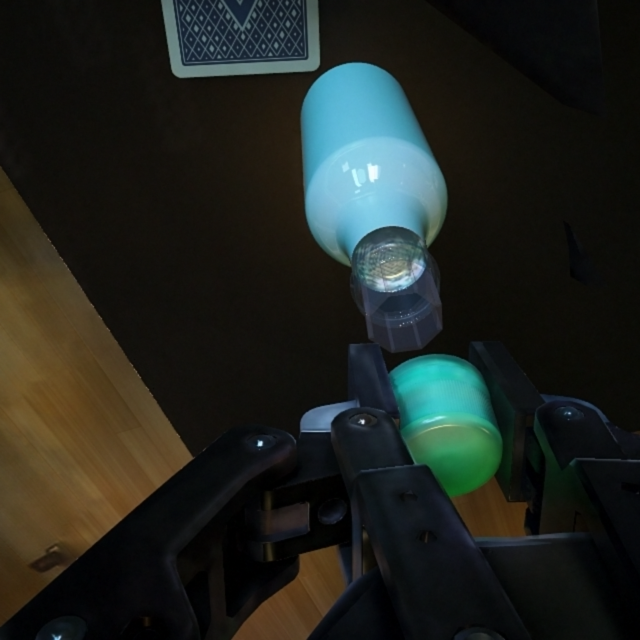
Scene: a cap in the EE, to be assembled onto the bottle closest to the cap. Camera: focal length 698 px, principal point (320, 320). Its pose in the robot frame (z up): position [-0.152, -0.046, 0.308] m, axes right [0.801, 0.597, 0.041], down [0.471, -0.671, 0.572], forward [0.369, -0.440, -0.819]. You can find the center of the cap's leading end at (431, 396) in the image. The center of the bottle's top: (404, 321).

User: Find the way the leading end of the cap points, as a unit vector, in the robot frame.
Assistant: [0.01, 0.01, -1.00]

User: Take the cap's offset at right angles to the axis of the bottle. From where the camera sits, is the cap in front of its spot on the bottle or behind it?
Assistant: behind

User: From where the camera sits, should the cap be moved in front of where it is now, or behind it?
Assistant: in front
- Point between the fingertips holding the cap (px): (422, 381)
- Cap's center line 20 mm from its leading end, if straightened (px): (447, 460)

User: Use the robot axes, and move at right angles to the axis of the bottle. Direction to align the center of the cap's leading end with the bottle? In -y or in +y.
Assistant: +y
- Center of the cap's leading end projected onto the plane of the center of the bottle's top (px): (415, 335)
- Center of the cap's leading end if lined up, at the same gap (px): (419, 382)

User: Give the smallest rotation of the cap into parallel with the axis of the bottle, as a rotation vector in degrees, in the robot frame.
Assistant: [0, 1, 0]

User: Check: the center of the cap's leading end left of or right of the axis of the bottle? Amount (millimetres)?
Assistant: Right, 1.8 mm
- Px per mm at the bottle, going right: 3.9
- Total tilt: 0.9 deg
